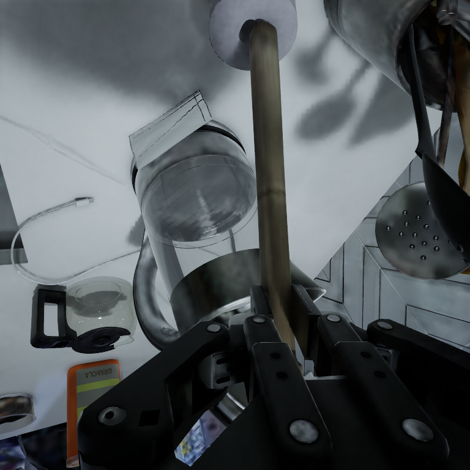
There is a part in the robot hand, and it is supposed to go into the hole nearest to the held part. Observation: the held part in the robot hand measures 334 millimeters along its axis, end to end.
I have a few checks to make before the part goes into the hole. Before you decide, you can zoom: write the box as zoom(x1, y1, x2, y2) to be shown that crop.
zoom(190, 0, 310, 120)
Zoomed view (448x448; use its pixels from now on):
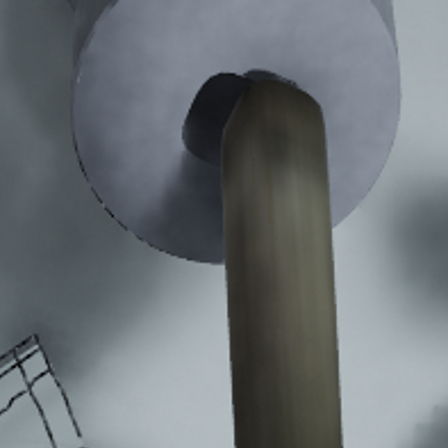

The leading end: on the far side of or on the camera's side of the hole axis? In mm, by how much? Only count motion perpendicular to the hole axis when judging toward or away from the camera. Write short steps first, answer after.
Leading end at (272, 117), hole at (234, 125)
Gap along the axis ≈ 3.8 mm
Pushed straight in, it lands at (271, 105)
Its miss has a component of 16.4 px towards the camera
Scale that way ≈ 4.75 px/mm
Offset = 16.4 / 4.75 = 3.5 mm
Answer: camera's side, 3.5 mm

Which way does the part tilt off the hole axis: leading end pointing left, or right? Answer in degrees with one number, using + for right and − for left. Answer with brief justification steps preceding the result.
Leading end at (272, 117)
50 mm back along its center line: (280, 306)
If it were straight, that would be at (281, 302)
The difference has a component of 0.8 px left
At about 5.39 px/mm, that's 0.8 / 5.39 = 0.1 mm
Its tail end leans asin(0.1 / 50) = 0° that way
Answer: 0

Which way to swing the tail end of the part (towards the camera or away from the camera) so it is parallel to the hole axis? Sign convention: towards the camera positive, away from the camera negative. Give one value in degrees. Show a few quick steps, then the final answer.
If it were straight, the part would be seen about 35° from end-on
It's seen about 37° from end-on
Its tail end leans 37 - 35 = 2° away from the camera, so its leading end points towards the camera
Answer: 2
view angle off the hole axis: 35 degrees
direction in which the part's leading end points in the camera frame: [0.00, -0.94, 0.35]
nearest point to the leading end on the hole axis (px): (235, 137)
